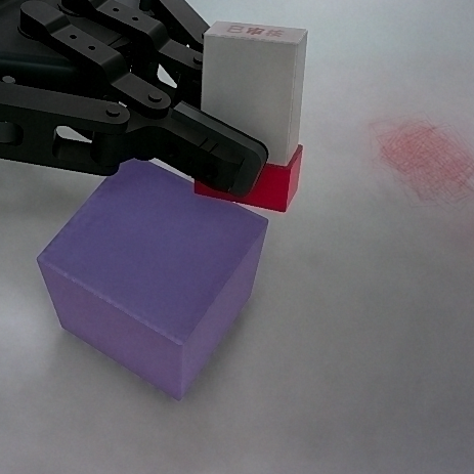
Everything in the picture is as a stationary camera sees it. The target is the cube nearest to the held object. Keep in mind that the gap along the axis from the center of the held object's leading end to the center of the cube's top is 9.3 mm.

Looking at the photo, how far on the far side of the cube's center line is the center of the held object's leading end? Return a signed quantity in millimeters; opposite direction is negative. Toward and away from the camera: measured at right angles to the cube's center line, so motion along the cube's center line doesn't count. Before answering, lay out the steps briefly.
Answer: Leading end at (245, 191), cube at (152, 238)
Gap along the axis ≈ 9.3 mm
Pushed straight on, it lands at (242, 205)
Its miss has a component of 38.5 px away from the camera
Scale that way ≈ 2.02 px/mm
Offset = 38.5 / 2.02 = 19.1 mm
Final answer: 19.1
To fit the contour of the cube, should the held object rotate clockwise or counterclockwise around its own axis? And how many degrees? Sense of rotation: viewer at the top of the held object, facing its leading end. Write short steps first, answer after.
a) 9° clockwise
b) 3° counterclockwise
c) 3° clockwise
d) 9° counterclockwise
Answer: Across its leading end, its midline runs from (201, 182) to (291, 200)
Matched to the cube, that would run from (204, 178) to (288, 204)
So it's rolled about 9° counterclockwise
Final answer: a
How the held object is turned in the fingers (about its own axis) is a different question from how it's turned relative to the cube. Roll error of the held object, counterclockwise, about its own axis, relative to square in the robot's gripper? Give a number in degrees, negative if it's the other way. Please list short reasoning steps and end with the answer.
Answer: Across its leading end, its midline runs from (201, 182) to (291, 200)
Square in the fingers, that would run from (203, 179) to (290, 203)
So it's rolled about 6° counterclockwise
Final answer: 6
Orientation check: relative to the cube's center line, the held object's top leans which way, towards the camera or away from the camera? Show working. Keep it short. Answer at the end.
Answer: If it were straight, the held object would be seen about 38° from end-on
It's seen about 56° from end-on
Its top leans 56 - 38 = 18° away from the camera, so its leading end points towards the camera
Final answer: away
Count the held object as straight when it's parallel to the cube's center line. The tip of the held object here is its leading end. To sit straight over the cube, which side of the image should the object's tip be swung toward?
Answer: Left
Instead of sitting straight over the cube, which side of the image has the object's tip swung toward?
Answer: Right
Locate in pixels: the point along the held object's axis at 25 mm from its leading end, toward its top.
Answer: (248, 135)
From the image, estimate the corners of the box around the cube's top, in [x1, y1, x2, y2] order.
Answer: [34, 149, 270, 346]
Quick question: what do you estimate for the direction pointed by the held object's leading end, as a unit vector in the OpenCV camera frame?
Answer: [0.09, 0.73, 0.68]
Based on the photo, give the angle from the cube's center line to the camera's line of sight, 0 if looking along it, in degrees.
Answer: 33
